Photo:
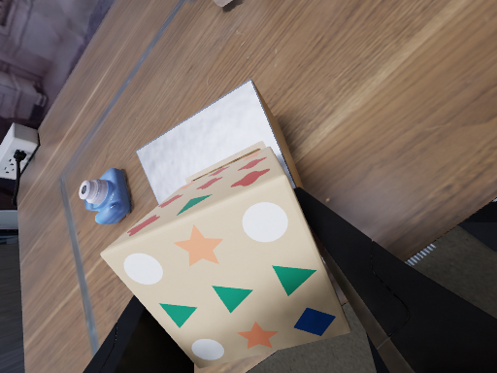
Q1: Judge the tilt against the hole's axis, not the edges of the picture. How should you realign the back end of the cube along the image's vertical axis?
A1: Tilt it up
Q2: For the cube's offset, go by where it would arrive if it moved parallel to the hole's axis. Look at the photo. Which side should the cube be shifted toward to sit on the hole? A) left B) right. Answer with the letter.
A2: A
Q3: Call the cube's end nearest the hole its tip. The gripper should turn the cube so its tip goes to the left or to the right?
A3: So the tip goes to the right.
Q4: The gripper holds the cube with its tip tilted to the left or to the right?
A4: The tip is tilted to the left.
